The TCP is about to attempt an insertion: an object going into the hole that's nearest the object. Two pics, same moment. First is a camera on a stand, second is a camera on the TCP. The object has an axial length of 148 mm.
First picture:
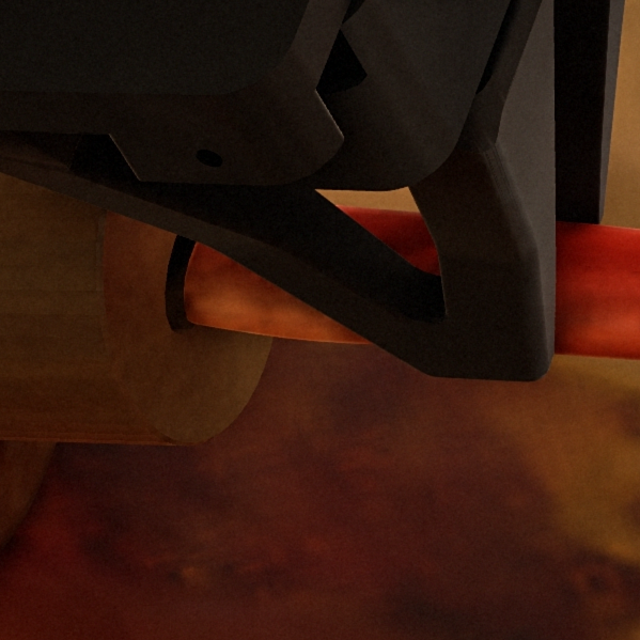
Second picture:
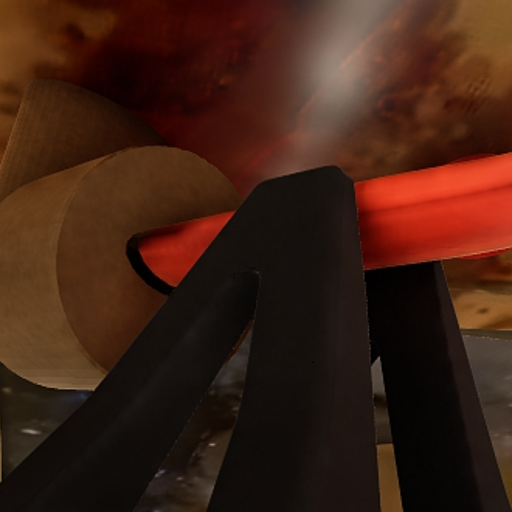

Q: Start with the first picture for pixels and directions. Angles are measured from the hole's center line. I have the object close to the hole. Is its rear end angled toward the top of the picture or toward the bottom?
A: Bottom
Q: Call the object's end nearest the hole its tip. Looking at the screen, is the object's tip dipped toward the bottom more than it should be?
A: No
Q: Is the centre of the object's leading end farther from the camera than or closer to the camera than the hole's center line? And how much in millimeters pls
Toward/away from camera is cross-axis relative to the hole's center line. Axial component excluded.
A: 0.2 mm farther
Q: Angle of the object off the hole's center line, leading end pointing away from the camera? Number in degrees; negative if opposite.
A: -1
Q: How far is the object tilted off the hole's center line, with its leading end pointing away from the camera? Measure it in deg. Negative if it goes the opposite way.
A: -1
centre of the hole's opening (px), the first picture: (195, 263)
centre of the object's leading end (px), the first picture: (200, 262)
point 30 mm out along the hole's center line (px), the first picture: (441, 265)
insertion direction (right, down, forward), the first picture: [-0.85, -0.02, 0.53]
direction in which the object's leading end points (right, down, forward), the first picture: [-0.85, -0.07, 0.52]
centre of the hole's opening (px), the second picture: (171, 264)
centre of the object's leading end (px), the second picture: (172, 262)
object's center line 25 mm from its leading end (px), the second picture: (284, 242)
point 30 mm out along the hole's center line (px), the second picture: (300, 244)
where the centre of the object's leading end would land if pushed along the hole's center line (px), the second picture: (170, 263)
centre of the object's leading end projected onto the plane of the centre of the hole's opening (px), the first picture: (195, 262)
